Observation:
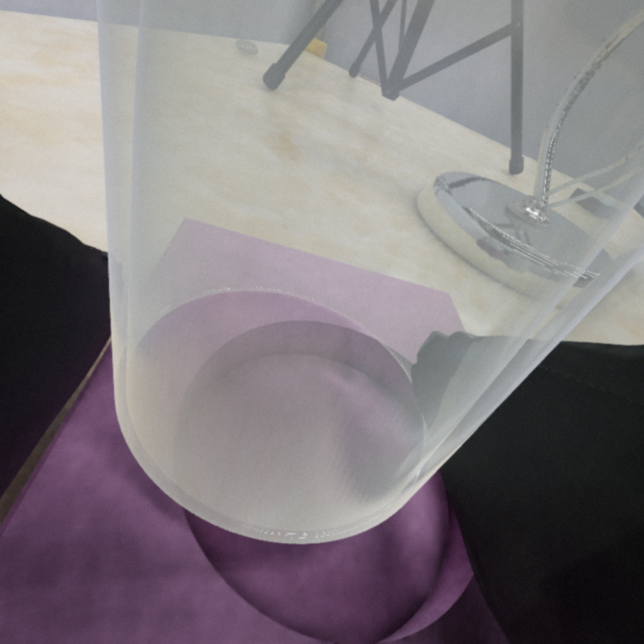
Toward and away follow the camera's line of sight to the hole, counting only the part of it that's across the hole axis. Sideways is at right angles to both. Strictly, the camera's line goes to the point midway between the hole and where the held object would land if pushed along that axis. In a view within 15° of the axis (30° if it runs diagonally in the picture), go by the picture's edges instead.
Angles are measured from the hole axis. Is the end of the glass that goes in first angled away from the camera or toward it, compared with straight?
toward
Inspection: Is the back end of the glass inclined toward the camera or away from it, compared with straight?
The back end is inclined 5° away from the camera.
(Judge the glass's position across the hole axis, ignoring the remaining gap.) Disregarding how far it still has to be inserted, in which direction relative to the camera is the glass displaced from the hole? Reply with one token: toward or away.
away
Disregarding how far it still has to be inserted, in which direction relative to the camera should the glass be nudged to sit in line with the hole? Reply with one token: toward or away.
toward
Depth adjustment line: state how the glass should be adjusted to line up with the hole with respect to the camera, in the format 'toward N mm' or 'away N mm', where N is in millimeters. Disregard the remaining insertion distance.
toward 3 mm
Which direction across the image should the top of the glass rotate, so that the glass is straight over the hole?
Right
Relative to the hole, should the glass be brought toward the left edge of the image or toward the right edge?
It should be brought toward the right edge.
